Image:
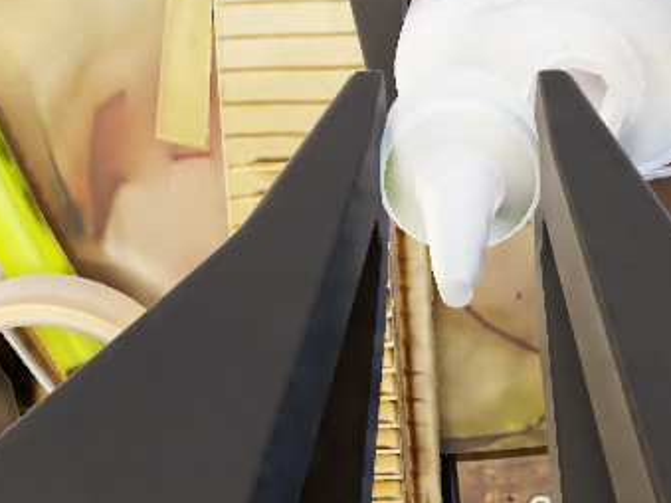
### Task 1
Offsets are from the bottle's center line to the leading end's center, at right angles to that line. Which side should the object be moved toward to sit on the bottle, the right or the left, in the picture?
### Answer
right
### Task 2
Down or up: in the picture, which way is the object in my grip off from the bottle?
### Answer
down
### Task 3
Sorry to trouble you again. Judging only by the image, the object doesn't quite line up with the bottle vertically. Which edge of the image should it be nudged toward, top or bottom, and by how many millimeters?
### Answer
Top, 0.6 mm
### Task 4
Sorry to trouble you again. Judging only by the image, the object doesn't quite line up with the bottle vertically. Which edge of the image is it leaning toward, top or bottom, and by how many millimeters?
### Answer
Bottom, 0.6 mm
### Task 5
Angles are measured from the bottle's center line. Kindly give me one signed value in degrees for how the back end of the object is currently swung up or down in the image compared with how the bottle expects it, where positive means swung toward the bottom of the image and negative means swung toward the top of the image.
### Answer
+3°
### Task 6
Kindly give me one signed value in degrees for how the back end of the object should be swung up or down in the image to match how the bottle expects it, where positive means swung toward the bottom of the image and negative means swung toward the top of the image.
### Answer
-3°
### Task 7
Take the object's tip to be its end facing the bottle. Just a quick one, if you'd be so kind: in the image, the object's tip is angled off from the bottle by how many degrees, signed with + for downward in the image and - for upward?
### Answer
-3°
